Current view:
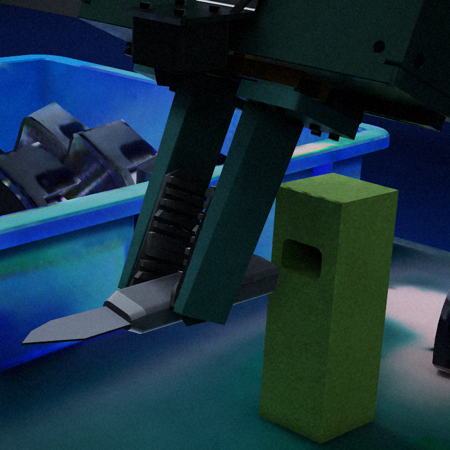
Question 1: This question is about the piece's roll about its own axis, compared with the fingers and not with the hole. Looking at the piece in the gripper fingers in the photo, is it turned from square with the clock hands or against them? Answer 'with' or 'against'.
with

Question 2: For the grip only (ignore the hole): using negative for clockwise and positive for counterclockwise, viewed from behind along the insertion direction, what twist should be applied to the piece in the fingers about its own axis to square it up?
10°

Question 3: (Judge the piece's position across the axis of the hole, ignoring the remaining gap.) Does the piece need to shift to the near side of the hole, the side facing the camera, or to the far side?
near

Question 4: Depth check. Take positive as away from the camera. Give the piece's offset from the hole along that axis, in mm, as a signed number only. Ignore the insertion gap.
+3.9

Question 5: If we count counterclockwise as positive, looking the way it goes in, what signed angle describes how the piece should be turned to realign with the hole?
11°

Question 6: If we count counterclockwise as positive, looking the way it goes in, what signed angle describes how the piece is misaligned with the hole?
-11°
